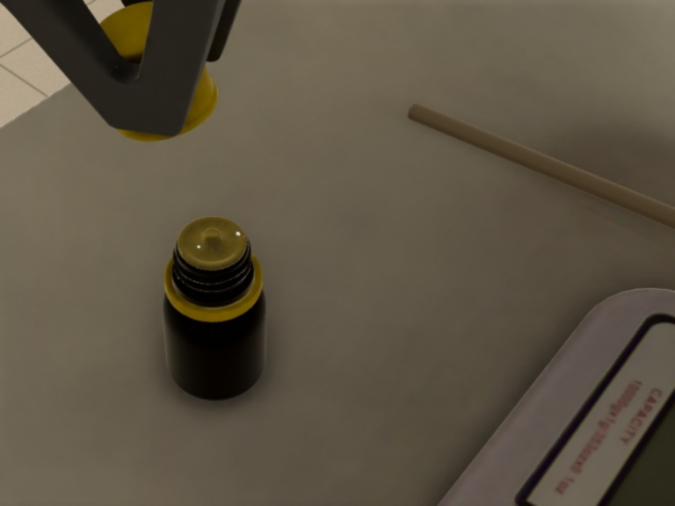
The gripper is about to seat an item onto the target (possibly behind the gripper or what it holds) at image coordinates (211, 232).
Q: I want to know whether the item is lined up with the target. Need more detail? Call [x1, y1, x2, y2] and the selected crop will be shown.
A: [0, 0, 350, 350]
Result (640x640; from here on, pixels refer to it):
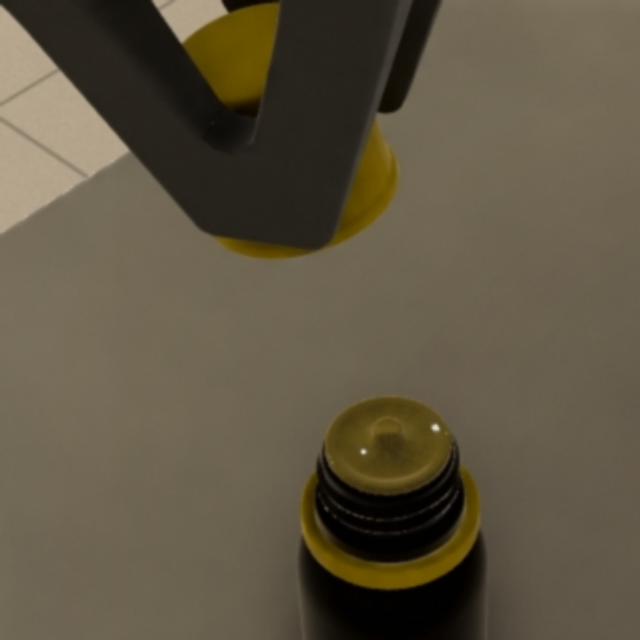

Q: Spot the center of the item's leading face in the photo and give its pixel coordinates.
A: (303, 195)

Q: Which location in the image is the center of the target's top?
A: (387, 426)

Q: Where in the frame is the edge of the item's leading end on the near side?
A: (302, 256)

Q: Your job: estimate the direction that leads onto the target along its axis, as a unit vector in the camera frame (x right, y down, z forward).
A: [-0.06, 0.65, 0.75]

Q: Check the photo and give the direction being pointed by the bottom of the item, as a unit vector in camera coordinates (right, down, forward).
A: [0.18, 0.70, 0.69]

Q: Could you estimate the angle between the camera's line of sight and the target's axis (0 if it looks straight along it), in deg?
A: 42°

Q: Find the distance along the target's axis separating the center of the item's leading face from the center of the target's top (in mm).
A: 37.0 mm

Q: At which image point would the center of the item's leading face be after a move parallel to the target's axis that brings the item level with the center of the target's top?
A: (319, 421)

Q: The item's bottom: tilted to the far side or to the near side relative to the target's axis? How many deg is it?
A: Near side, 6°

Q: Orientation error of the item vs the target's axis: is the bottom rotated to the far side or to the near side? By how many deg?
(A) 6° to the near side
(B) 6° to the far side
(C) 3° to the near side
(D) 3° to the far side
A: A

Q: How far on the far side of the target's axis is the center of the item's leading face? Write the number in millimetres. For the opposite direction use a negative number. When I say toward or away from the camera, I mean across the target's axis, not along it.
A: 1.4

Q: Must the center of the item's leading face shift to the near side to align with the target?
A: Yes

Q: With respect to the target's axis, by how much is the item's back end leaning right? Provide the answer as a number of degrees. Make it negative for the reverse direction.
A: -13

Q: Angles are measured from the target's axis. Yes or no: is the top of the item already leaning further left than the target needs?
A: yes

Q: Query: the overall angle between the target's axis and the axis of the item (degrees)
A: 14°
